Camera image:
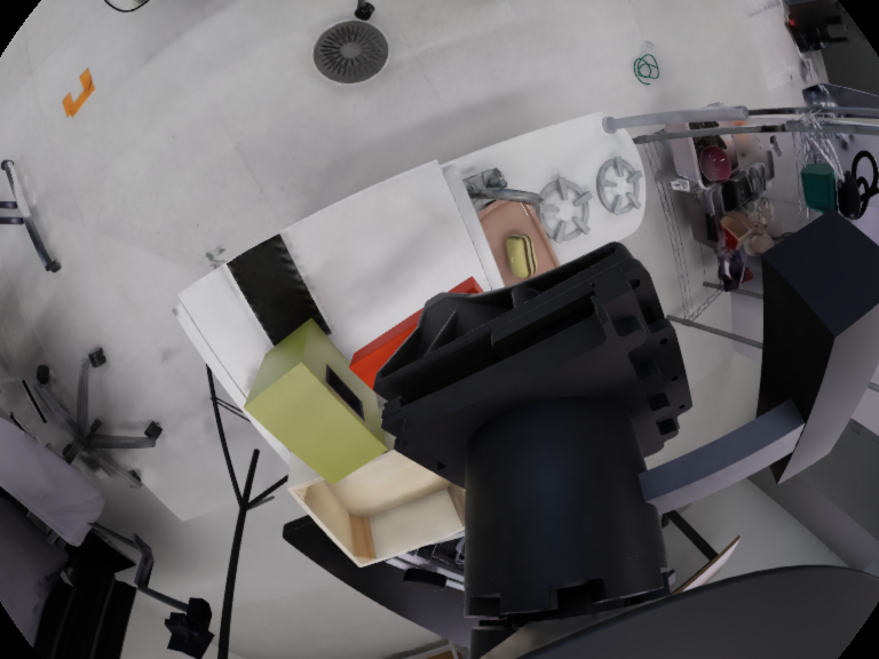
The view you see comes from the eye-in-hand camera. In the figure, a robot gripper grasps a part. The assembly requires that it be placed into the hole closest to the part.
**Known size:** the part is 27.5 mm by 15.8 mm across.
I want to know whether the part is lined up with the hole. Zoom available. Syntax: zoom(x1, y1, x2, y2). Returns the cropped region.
zoom(290, 320, 410, 440)
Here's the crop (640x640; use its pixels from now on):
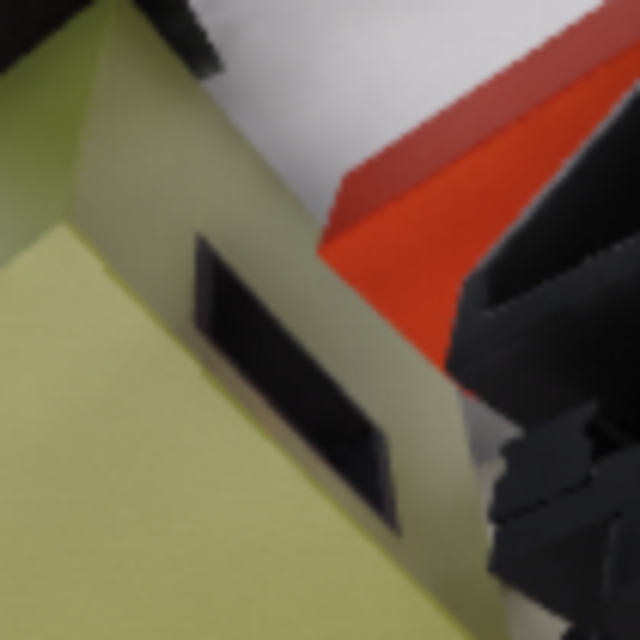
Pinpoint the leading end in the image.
[405, 288]
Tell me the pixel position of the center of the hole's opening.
[296, 384]
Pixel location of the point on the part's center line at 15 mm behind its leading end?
[498, 231]
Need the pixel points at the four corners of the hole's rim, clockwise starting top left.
[212, 253], [372, 427], [384, 516], [209, 335]
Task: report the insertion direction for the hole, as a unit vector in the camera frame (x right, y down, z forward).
[-0.81, 0.58, -0.01]
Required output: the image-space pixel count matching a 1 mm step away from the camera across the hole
2.4
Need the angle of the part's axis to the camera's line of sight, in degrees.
58°
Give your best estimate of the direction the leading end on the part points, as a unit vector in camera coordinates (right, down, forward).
[-0.81, 0.50, 0.31]
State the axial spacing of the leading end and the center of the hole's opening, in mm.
19.3 mm
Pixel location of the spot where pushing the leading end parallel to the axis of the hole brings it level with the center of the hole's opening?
[281, 377]
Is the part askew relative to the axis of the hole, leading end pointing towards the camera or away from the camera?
away
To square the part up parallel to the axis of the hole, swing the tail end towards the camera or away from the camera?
away
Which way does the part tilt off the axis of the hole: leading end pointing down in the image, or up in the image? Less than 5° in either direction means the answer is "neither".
neither
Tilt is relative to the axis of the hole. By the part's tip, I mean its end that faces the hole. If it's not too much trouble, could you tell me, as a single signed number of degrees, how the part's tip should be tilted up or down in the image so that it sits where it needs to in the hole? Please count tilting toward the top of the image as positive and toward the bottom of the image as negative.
-3°
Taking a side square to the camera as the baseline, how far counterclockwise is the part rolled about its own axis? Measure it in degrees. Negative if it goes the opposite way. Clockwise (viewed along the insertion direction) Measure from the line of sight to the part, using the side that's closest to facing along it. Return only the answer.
26
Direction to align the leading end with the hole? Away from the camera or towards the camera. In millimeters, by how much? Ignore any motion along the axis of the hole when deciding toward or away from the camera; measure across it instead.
Hard to tell from this view: somewhere between 1.0 mm towards and 10.0 mm away. I'd look again from closer, or from another side.
